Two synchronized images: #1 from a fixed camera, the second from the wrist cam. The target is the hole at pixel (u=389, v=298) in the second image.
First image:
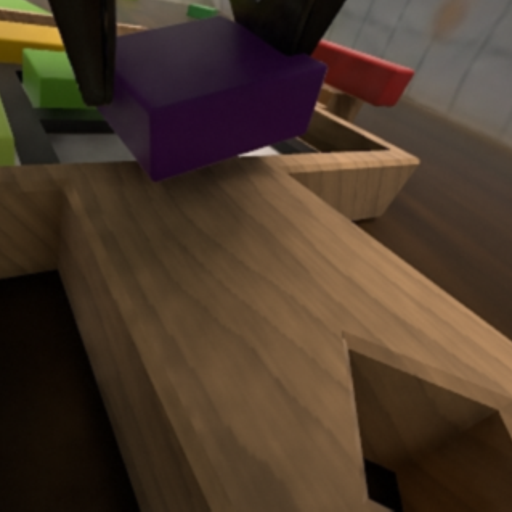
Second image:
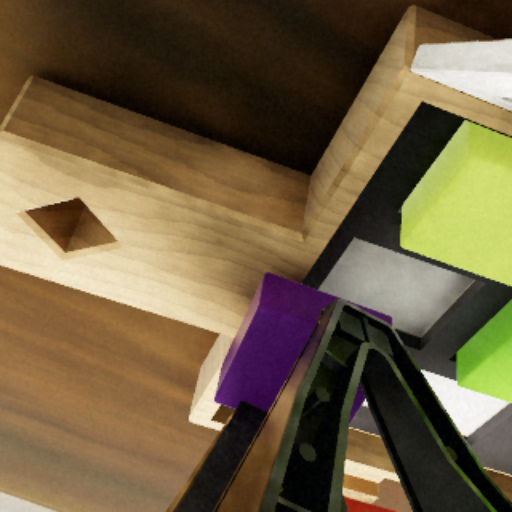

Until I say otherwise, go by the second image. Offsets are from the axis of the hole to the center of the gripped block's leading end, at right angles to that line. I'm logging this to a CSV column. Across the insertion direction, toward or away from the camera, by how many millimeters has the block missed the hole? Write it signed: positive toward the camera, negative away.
0.9
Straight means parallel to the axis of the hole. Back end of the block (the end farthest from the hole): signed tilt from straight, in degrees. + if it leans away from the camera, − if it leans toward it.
-15°
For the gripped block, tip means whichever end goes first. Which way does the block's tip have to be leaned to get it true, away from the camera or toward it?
Toward
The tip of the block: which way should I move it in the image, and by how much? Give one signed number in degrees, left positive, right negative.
-3°
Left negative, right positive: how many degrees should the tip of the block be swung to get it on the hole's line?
3°
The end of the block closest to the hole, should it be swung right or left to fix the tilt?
It should be swung right.
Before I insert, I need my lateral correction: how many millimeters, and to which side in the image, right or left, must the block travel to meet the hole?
16.7 mm, right
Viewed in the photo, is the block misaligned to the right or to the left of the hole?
Left
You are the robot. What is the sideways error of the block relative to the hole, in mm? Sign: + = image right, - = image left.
-16.7 mm
